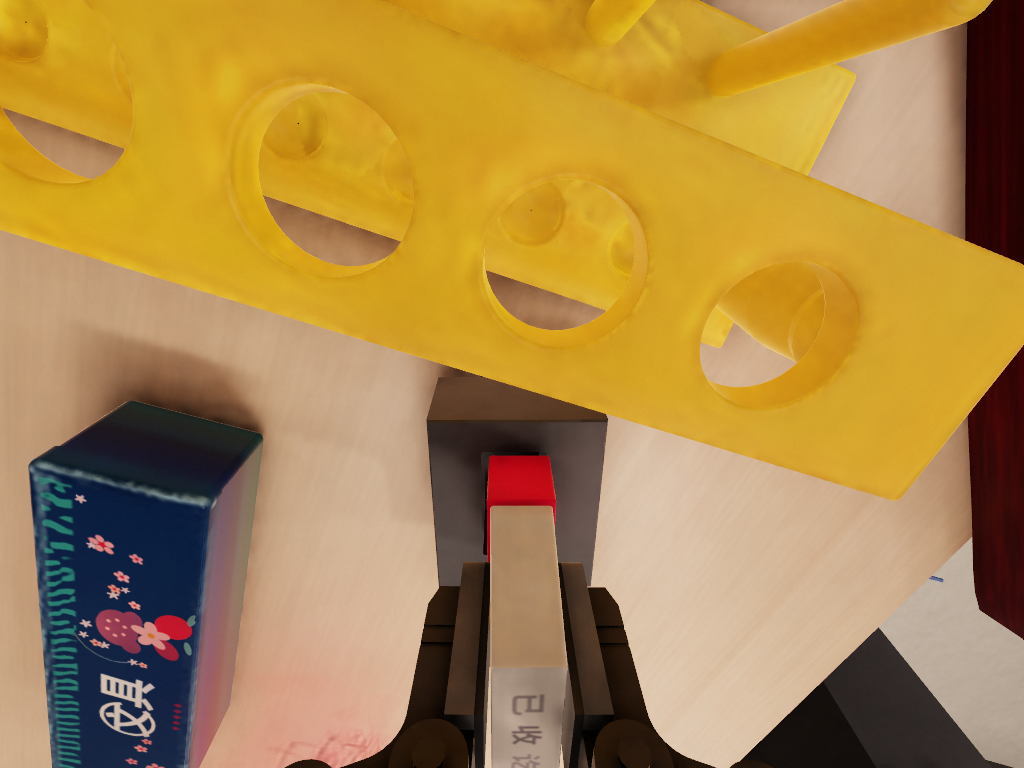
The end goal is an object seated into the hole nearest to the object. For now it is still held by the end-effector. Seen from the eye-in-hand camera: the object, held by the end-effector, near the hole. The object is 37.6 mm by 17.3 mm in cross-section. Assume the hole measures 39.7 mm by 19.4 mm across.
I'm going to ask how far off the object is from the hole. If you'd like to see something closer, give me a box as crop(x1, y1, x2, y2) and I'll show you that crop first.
crop(250, 318, 700, 768)
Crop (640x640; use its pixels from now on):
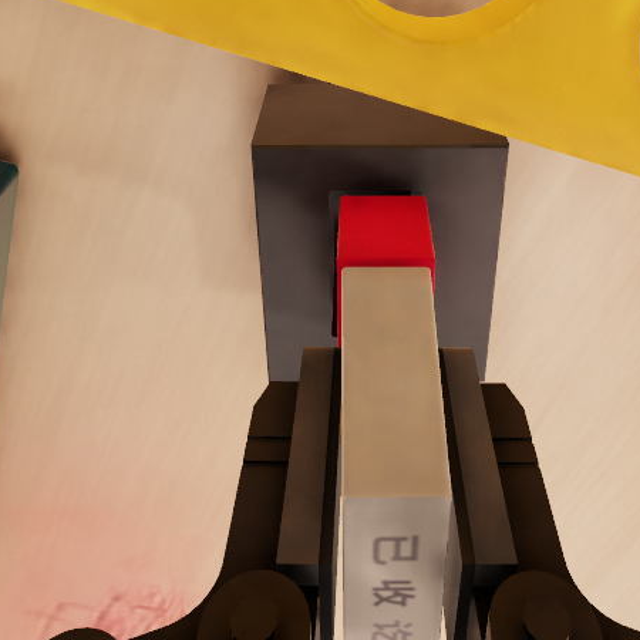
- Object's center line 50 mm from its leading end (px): x=390, y=486
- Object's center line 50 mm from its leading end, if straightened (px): x=392, y=491
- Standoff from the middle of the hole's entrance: 3.7 mm
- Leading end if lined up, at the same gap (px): x=374, y=279
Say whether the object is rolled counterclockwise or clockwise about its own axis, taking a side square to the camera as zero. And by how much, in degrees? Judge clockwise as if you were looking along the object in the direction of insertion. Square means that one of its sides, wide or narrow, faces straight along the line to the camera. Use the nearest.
Clockwise, 3°
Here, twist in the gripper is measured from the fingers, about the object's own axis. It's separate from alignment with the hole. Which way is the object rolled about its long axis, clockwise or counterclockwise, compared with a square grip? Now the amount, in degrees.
Counterclockwise, 1°
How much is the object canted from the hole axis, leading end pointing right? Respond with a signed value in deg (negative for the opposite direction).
0
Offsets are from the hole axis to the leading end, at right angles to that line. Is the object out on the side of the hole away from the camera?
No
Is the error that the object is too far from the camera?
No
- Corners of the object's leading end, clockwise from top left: x=340, y=194, x=425, y=194, x=418, y=339, x=341, y=339
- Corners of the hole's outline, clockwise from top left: x=328, y=191, x=422, y=190, x=415, y=336, x=331, y=337
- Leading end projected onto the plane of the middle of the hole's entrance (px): x=381, y=259
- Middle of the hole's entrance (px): x=374, y=267
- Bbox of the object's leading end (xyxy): [340, 194, 425, 339]
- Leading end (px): x=381, y=270
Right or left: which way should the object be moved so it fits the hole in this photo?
left
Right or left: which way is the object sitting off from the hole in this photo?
right
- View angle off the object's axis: 38°
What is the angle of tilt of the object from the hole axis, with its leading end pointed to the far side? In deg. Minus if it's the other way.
1
